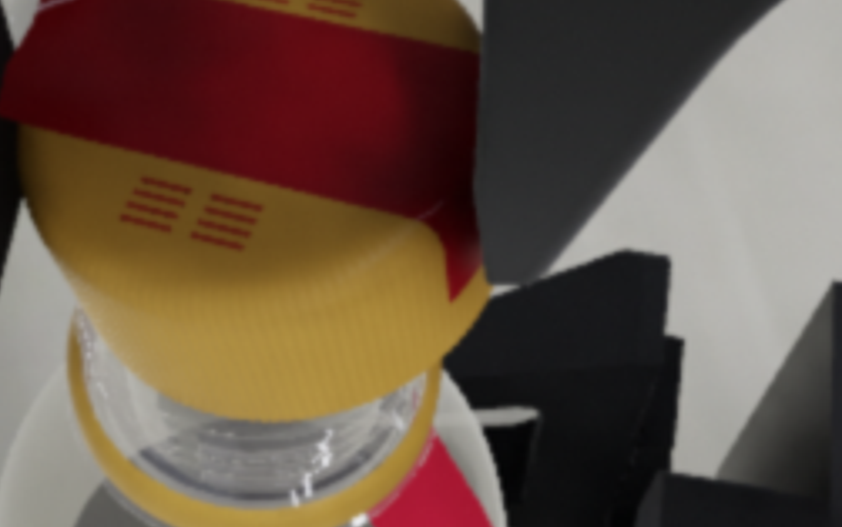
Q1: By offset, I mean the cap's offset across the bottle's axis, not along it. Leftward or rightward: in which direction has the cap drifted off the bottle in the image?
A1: Rightward

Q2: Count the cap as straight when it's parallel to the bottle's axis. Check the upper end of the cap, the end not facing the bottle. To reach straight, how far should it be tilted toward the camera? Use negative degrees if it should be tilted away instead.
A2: 2°

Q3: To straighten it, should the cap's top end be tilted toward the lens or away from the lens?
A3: Toward the lens, 2 degrees.

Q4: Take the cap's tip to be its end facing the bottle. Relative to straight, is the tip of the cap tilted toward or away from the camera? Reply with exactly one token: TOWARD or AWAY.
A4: TOWARD

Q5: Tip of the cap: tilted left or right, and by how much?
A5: Right by 13°

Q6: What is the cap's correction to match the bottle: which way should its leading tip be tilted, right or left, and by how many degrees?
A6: Left, 13 degrees

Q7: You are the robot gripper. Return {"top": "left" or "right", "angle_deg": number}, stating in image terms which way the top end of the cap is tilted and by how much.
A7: {"top": "left", "angle_deg": 13}
